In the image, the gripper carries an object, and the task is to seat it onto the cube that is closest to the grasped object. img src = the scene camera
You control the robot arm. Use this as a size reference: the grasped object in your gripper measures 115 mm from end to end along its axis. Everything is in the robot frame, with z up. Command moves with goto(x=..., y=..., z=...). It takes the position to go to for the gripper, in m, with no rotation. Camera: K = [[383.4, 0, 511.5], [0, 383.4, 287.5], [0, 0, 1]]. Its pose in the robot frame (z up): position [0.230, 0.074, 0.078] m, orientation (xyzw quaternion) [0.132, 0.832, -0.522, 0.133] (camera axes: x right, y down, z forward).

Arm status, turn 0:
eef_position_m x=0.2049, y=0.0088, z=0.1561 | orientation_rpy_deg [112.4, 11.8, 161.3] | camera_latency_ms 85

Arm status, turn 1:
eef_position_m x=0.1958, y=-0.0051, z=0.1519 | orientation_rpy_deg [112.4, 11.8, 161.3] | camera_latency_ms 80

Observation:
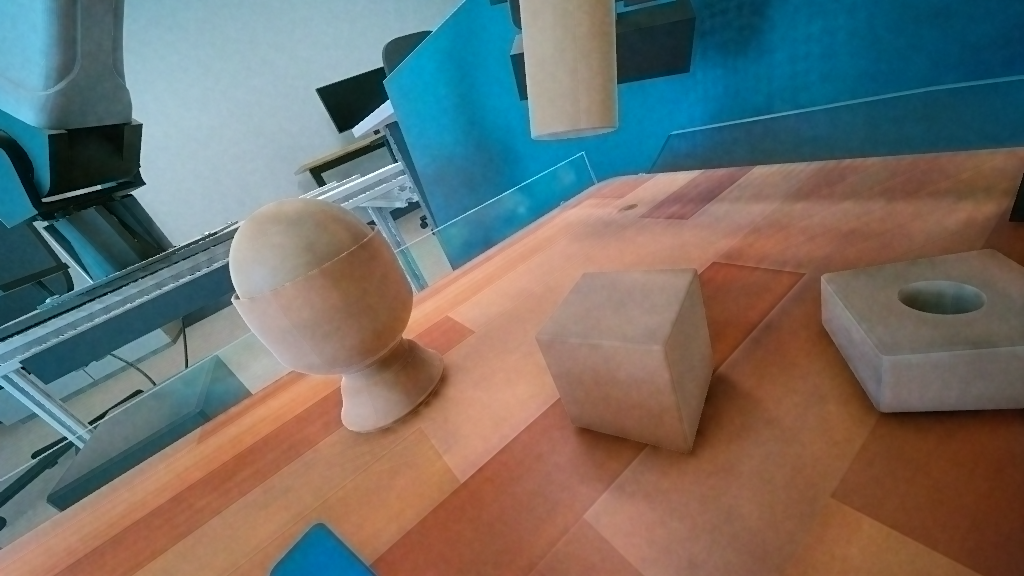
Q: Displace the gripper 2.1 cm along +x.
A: goto(x=0.2168, y=-0.0051, z=0.1519)
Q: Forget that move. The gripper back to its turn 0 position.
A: goto(x=0.2049, y=0.0088, z=0.1561)
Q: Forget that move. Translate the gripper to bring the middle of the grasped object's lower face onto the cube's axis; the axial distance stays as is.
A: goto(x=0.1970, y=-0.0074, z=0.1519)
